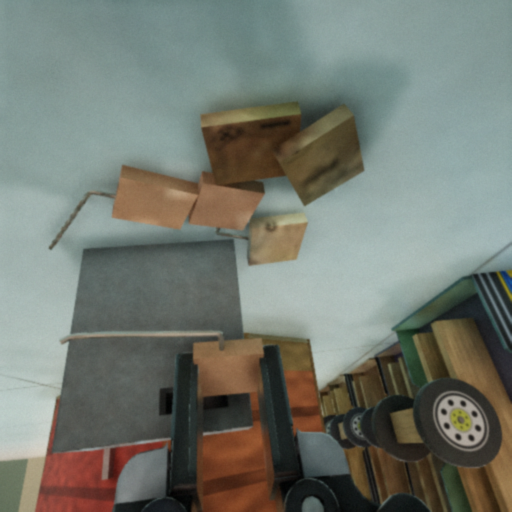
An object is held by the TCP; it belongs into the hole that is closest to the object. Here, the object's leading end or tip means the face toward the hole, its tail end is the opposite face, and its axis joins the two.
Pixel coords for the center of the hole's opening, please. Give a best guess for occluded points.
x=193, y=397
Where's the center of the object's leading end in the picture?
x=229, y=386
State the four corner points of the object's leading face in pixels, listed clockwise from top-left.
x=199, y=381, x=258, y=376, x=260, y=391, x=199, y=397
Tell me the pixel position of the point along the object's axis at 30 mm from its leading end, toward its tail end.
x=228, y=337
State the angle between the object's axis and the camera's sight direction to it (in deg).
26°
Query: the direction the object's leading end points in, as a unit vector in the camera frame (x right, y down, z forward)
[-0.04, 0.74, 0.67]
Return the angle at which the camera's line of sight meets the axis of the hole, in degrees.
8°
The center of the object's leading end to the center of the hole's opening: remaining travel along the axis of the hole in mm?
Can't tell exactly when looking along the axis: roughly 0 to 11 mm. A look from the side would help.
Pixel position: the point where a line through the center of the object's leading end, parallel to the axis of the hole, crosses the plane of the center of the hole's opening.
x=229, y=389
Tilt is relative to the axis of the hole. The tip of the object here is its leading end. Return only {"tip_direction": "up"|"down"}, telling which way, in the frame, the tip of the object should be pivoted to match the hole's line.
{"tip_direction": "up"}
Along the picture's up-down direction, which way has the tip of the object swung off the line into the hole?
Downward
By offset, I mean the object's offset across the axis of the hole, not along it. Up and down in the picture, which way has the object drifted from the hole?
Up
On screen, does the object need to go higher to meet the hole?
No
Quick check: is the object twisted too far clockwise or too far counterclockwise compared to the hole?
clockwise
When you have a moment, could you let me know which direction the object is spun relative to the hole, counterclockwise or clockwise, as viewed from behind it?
Clockwise
